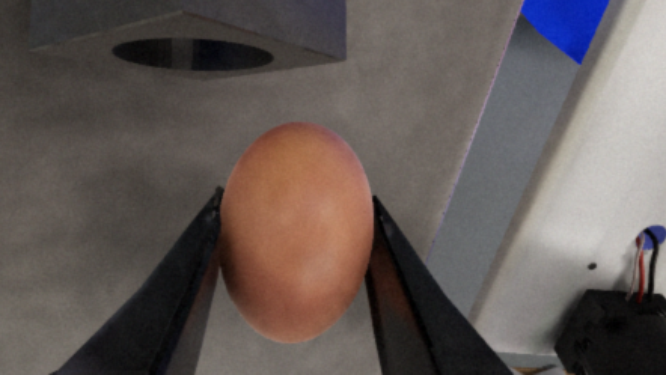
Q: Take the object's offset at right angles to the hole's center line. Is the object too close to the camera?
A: Yes.
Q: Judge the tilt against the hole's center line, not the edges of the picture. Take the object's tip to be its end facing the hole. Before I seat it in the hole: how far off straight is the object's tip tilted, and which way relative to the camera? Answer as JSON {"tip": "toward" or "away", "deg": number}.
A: {"tip": "toward", "deg": 11}
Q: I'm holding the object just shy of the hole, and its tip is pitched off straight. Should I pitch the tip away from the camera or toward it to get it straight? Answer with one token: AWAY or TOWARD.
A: AWAY
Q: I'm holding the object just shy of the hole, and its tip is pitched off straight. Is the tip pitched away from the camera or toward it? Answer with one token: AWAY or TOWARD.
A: TOWARD
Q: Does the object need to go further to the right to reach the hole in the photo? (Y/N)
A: N
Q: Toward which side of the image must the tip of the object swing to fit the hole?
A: Left
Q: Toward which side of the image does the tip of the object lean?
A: Right
